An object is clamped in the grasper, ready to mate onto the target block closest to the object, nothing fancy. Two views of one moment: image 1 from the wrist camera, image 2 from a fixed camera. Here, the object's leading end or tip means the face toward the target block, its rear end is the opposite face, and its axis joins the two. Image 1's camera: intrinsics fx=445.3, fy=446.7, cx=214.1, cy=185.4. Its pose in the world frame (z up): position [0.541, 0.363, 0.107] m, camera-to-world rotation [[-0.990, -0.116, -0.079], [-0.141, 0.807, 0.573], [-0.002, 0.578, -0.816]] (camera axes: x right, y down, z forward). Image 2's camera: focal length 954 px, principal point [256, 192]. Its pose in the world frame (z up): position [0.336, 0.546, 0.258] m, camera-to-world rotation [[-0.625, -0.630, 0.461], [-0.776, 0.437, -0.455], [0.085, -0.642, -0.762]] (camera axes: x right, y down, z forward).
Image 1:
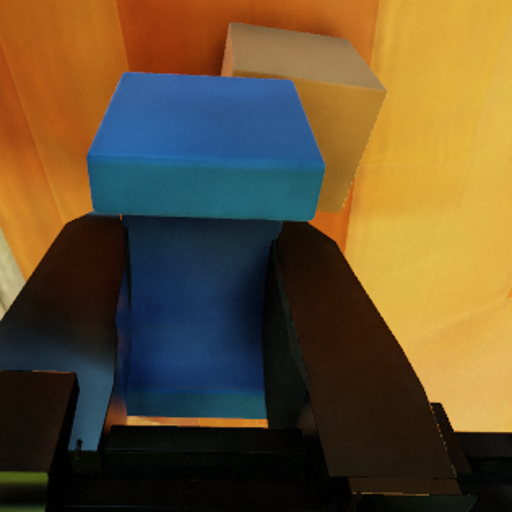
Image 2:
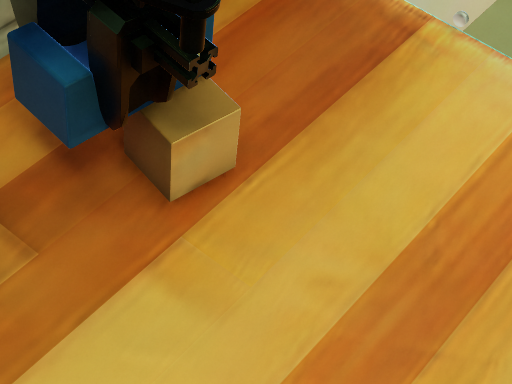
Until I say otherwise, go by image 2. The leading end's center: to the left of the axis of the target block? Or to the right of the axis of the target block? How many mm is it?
Left, 22 mm
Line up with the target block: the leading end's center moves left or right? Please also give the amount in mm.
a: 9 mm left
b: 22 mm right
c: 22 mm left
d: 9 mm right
b
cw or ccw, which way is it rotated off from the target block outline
ccw
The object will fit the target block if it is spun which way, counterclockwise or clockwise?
clockwise
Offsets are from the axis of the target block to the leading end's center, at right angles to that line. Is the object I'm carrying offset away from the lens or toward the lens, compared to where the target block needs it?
It's offset away from the lens.
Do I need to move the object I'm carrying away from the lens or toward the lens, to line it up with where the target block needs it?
I need to move it toward the lens.
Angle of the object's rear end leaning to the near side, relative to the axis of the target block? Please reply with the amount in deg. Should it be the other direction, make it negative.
0
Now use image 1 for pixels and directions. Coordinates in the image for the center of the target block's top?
[292, 149]
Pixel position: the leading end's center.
[202, 211]
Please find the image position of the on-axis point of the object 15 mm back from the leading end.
[200, 261]
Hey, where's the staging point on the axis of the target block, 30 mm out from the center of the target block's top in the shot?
[322, 257]
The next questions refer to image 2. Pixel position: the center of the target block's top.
[181, 99]
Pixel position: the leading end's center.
[115, 84]
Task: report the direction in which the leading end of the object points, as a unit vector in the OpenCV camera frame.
[-0.10, 0.65, 0.76]
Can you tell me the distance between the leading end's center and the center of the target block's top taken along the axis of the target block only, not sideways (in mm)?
3 mm
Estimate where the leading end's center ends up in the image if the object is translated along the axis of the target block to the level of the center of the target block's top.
[115, 90]
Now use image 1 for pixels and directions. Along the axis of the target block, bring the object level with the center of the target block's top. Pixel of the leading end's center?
[202, 203]
